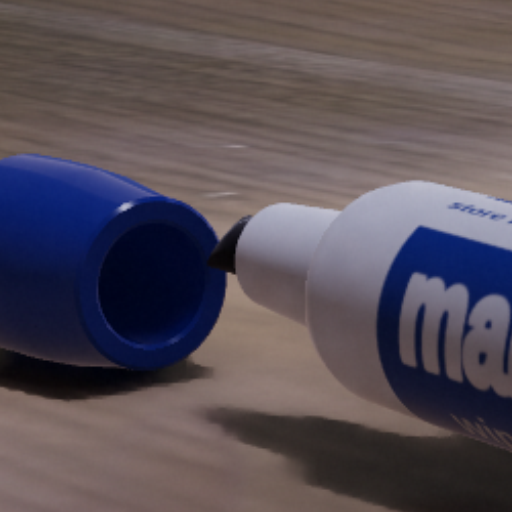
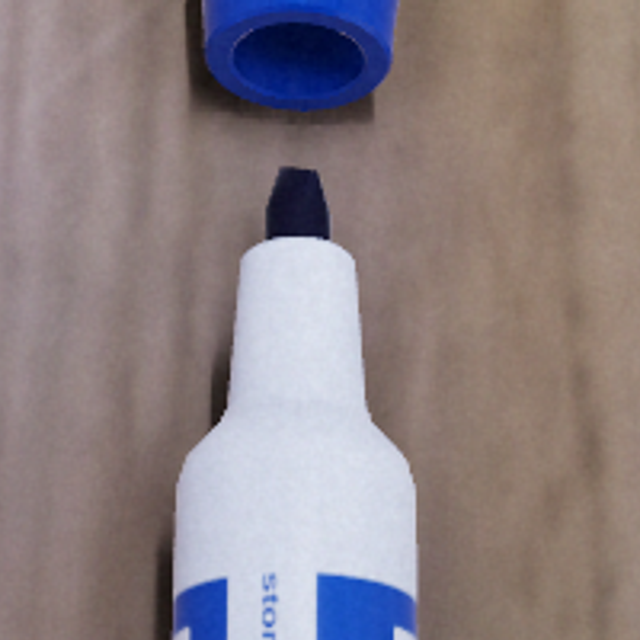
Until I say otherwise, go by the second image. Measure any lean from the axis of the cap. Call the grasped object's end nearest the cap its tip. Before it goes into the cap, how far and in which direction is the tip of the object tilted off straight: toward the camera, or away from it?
3° toward the camera
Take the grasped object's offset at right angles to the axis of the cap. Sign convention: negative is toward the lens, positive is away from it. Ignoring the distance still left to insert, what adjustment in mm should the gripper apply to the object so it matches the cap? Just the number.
4.6
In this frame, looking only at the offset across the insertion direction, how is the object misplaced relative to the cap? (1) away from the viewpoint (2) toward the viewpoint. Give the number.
2
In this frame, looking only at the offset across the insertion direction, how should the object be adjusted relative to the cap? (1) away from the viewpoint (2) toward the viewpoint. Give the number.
1
